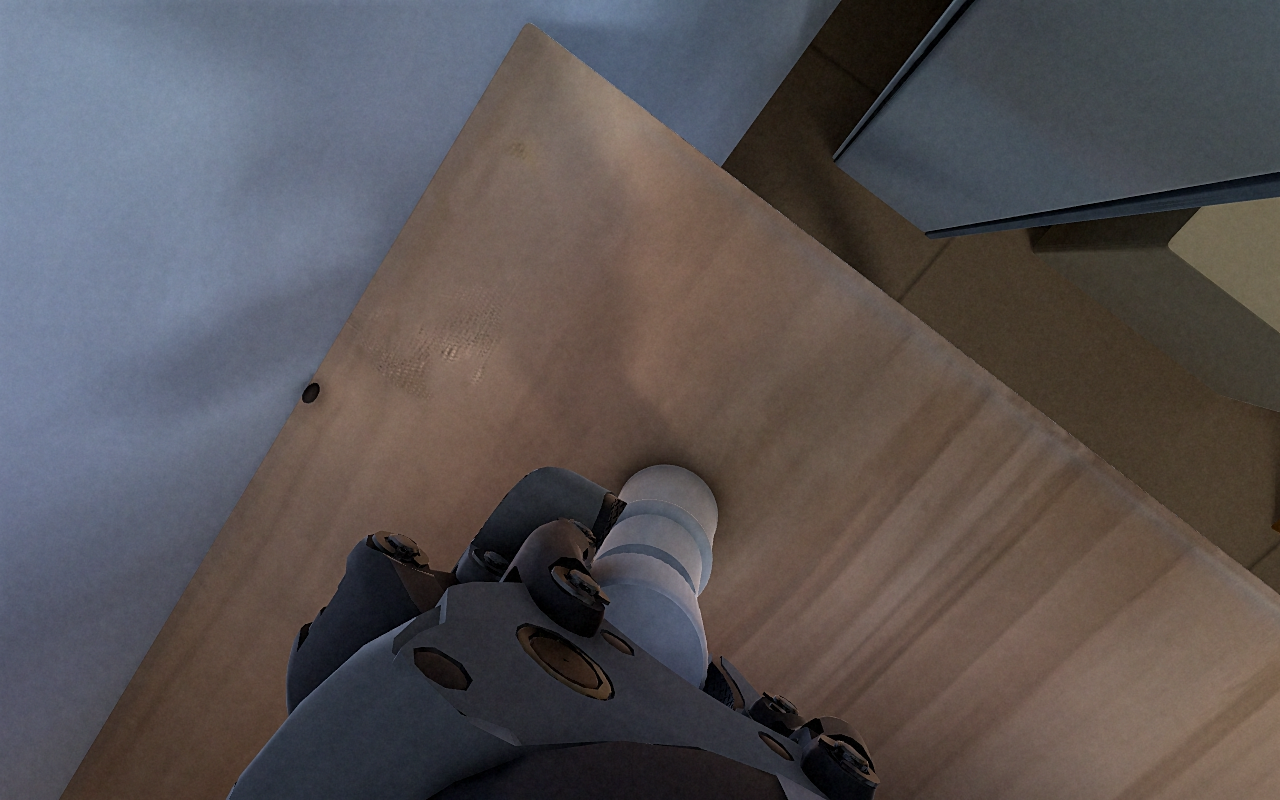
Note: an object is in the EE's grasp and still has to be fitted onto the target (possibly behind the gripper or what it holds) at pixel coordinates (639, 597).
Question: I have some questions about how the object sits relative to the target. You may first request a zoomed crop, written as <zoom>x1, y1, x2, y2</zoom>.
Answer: <zoom>450, 520, 730, 800</zoom>
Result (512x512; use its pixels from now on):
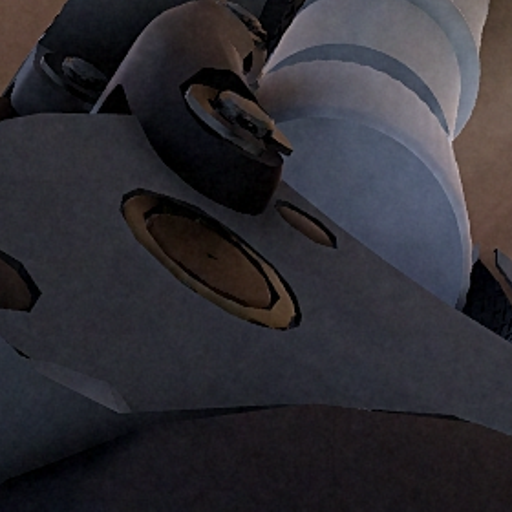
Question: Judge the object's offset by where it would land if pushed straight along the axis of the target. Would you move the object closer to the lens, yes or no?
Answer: No
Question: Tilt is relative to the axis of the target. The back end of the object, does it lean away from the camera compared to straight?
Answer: No
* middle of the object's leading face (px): [327, 191]
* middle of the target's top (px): [345, 141]
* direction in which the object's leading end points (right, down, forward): [0.02, -0.01, 1.00]
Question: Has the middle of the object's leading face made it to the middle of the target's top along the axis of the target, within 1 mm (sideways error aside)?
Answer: no
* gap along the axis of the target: 18 mm
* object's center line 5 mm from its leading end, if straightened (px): [321, 210]
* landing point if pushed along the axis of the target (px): [348, 128]
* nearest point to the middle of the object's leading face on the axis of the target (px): [324, 205]
